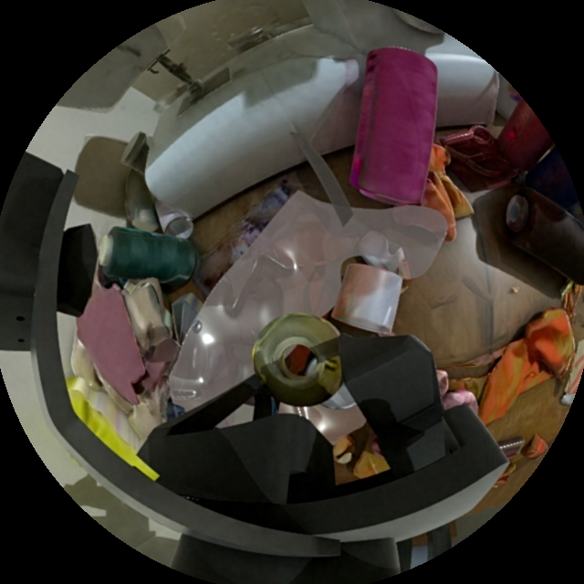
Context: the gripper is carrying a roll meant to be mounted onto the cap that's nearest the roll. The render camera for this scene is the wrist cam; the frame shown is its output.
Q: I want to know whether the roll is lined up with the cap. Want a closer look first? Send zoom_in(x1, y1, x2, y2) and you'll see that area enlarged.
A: zoom_in(210, 260, 390, 440)
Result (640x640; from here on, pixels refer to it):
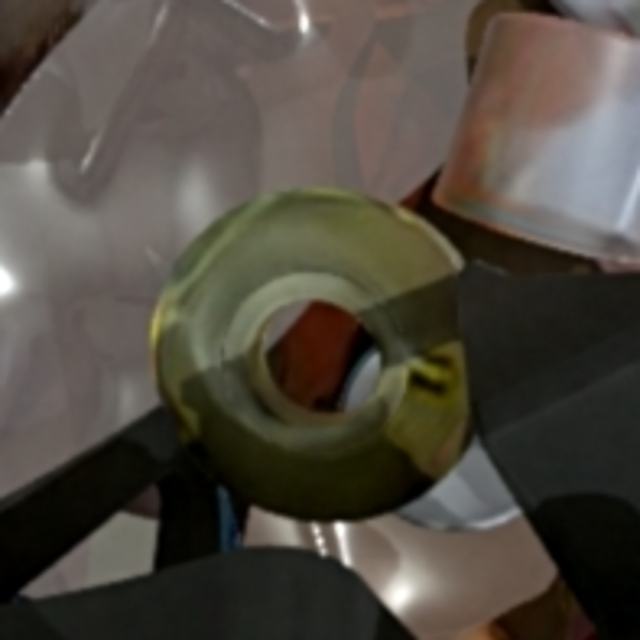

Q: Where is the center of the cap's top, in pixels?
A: [448, 433]

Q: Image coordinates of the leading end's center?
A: [325, 353]

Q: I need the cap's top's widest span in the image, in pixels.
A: 230 px

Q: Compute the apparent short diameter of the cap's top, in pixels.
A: 207 px

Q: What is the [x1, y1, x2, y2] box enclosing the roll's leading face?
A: [173, 189, 492, 504]

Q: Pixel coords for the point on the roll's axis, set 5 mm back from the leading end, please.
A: [318, 359]

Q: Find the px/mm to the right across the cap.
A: 5.3

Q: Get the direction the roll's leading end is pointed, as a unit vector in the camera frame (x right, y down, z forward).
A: [0.27, 0.10, 0.96]

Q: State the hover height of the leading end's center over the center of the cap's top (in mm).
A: 10.9 mm

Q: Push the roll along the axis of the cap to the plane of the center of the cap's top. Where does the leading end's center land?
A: [345, 337]

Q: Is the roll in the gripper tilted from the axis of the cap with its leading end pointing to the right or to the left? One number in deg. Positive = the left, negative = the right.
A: 6.7

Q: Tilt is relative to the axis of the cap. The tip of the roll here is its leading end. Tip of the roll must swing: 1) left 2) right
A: 2

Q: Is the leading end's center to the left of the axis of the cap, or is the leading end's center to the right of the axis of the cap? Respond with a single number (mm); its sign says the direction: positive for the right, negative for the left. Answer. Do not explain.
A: -20.4

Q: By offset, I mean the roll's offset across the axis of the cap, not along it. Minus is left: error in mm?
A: -20.4 mm

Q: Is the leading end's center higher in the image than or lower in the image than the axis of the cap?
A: Higher

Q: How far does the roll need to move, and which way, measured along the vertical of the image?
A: 17.4 mm toward the bottom

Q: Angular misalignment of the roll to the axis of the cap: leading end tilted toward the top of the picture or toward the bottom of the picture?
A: Down
